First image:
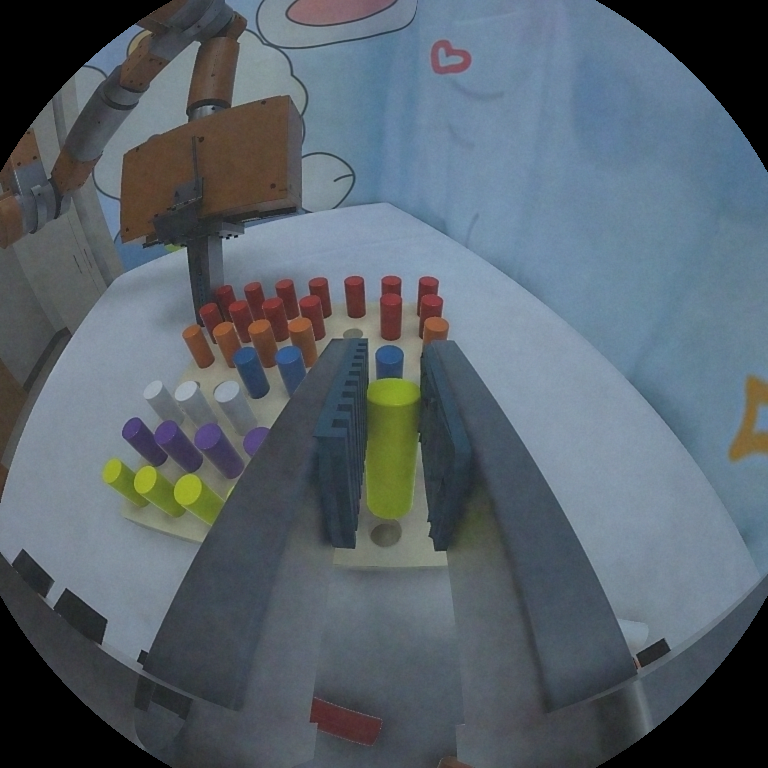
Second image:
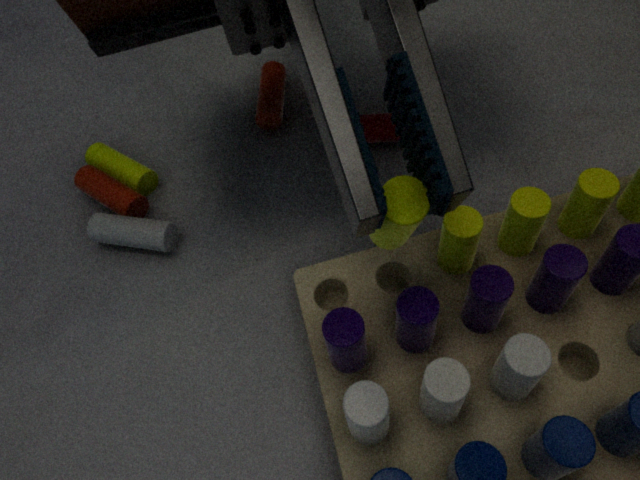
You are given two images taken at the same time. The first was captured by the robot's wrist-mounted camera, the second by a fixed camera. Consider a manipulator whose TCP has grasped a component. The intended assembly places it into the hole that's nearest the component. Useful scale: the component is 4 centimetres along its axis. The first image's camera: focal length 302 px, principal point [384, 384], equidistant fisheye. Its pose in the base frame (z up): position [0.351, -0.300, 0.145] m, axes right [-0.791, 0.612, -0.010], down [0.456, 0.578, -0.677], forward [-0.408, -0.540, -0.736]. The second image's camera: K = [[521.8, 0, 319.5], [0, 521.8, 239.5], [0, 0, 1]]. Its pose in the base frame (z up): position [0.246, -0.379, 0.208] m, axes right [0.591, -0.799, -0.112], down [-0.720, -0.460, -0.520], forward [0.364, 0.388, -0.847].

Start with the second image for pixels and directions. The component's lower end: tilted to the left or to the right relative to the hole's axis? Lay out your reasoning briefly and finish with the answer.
Lower end at [388, 229]
30 mm back along its center line: [400, 208]
If it were straight, that would be at [388, 176]
The difference has a component of 11.4 px to the right
At about 3.4 px/mm, that's 11.4 / 3.4 = 3.4 mm
Its top leans asin(3.4 / 30) = 7° that way, so its lower end points to the left
So: Left
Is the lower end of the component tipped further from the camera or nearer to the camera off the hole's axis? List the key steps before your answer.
Lower end at [388, 229]
30 mm back along its center line: [400, 208]
If it were straight, that would be at [388, 176]
The difference has a component of 28.5 px nearer to the camera
At about 2.72 px/mm, that's 28.5 / 2.72 = 10.5 mm
Its top leans asin(10.5 / 30) = 20° that way, so its lower end points further from the camera
So: Further
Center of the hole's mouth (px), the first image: [385, 531]
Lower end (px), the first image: [389, 502]
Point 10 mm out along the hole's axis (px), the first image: [384, 525]
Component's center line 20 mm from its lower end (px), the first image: [391, 455]
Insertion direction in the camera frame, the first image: [0.01, 0.68, 0.74]
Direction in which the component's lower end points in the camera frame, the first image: [-0.01, 0.90, 0.44]
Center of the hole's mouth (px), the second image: [393, 276]
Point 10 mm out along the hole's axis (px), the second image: [393, 264]
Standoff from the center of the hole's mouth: 36.6 mm
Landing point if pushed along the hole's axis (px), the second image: [388, 277]
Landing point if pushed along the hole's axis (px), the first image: [389, 531]
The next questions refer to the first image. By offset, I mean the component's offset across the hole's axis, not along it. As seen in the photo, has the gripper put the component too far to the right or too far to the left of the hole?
It has put it too far to the right.
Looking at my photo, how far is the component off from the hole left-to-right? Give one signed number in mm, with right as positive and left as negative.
+1.8 mm
